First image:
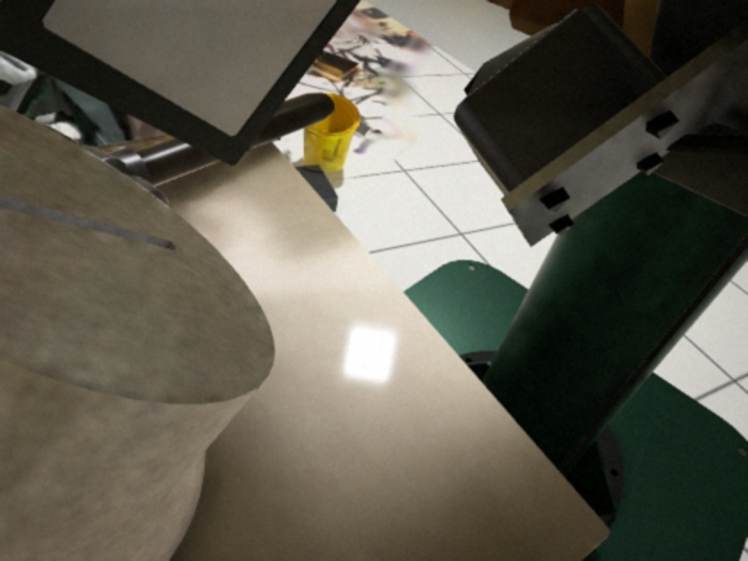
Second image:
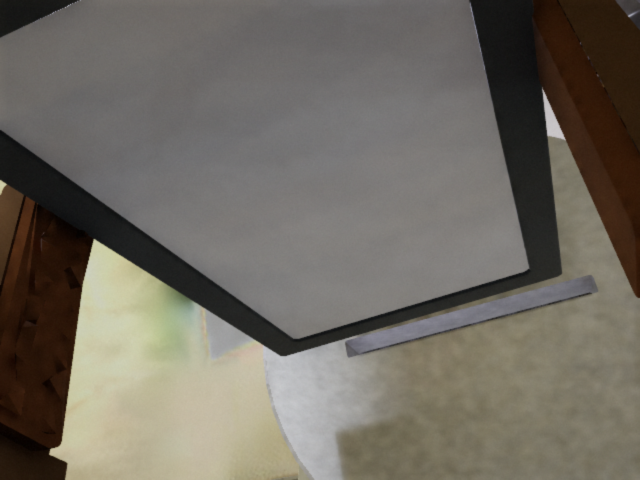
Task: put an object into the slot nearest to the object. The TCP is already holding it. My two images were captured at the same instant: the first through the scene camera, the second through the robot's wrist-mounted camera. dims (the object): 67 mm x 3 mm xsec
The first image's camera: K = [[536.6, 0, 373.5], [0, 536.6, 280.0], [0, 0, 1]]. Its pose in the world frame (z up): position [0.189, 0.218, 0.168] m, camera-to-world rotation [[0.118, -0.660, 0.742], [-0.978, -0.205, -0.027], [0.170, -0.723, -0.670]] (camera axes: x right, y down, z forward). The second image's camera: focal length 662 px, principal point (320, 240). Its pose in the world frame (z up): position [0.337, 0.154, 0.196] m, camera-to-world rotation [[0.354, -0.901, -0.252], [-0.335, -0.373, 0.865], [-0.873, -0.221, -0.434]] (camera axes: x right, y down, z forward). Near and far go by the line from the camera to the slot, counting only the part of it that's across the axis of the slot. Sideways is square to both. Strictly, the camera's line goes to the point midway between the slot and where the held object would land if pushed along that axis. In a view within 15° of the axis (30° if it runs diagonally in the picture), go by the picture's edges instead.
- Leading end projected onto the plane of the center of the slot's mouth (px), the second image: (439, 349)
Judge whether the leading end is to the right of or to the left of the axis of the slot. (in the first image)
Left
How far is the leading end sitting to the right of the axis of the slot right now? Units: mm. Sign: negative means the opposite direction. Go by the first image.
-2.2
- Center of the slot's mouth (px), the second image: (465, 317)
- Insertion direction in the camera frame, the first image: [-0.64, 0.75, 0.15]
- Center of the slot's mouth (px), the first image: (75, 220)
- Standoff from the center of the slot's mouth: 31.8 mm
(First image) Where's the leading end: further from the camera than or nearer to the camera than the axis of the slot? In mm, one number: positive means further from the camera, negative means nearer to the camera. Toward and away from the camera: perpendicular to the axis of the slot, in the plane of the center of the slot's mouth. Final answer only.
-10.9
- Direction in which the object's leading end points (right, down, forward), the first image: [-0.64, 0.75, 0.16]
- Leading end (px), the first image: (136, 117)
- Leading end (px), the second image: (413, 312)
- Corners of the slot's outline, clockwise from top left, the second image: (344, 340), (592, 274), (598, 291), (347, 358)
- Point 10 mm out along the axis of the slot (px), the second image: (459, 305)
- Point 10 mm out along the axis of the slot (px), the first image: (98, 188)
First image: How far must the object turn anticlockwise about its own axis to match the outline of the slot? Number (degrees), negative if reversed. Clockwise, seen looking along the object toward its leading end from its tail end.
-1
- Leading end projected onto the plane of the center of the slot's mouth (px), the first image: (55, 230)
